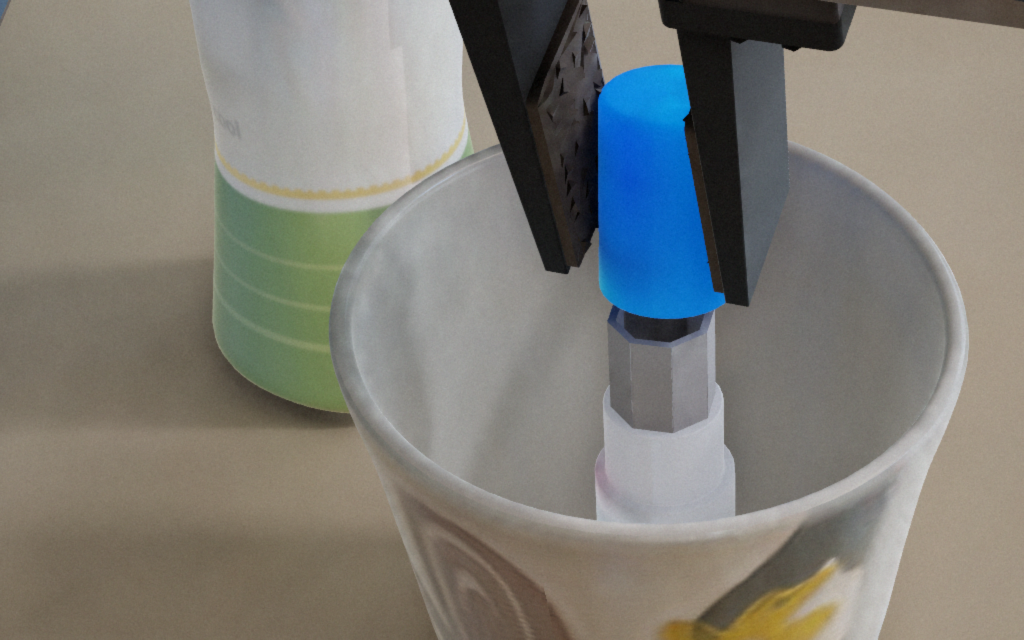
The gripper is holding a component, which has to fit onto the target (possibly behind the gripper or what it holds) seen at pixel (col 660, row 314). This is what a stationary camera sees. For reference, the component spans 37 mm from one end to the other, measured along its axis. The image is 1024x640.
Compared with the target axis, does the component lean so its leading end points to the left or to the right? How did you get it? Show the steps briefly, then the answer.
Leading end at (667, 283)
30 mm back along its center line: (669, 131)
If it were straight, that would be at (664, 141)
The difference has a component of 5.1 px to the right
At about 5.95 px/mm, that's 5.1 / 5.95 = 0.9 mm
Its top leans asin(0.9 / 30) = 2° that way, so its leading end points to the left
=> left
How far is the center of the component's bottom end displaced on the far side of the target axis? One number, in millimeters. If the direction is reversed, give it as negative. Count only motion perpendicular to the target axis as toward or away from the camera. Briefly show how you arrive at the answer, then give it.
Leading end at (667, 283), target at (660, 314)
Gap along the axis ≈ 3.0 mm
Pushed straight on, it lands at (667, 297)
Its miss has a component of 16.9 px further from the camera
Scale that way ≈ 3.51 px/mm
Offset = 16.9 / 3.51 = 4.8 mm
=> 4.8
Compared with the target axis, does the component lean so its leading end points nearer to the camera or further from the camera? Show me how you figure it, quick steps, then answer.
Leading end at (667, 283)
30 mm back along its center line: (669, 131)
If it were straight, that would be at (664, 141)
The difference has a component of 11.2 px further from the camera
At about 3.35 px/mm, that's 11.2 / 3.35 = 3.3 mm
Its top leans asin(3.3 / 30) = 6° that way, so its leading end points nearer to the camera
=> nearer
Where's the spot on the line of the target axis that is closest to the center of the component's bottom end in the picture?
(660, 300)
